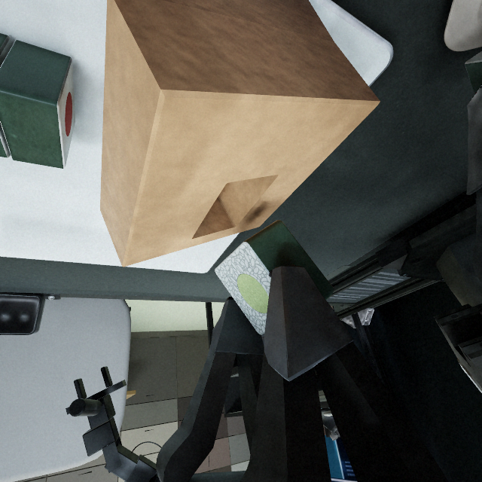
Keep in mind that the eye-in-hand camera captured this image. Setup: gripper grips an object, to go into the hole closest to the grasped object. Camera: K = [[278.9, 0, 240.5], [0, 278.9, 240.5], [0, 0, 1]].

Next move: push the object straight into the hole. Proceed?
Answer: Not yet. Swing the object's tail end 8° left and 9° to the near side, pivoting on its leading end. Turn it 4° clockwise, as seen from its tail end. Shift the object 2.6 mm right and 11.4 mm to the near side. Then push it straight in.

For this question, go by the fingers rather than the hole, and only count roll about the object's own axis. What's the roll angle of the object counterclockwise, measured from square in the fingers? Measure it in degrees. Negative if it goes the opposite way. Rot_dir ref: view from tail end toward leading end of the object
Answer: 4
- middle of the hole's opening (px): (232, 209)
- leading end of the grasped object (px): (244, 245)
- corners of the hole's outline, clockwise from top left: (225, 183), (280, 174), (236, 226), (191, 239)
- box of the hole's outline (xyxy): [191, 174, 280, 239]
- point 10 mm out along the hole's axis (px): (243, 230)
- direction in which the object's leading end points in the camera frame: [-0.58, -0.81, 0.10]
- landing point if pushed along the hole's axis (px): (230, 220)
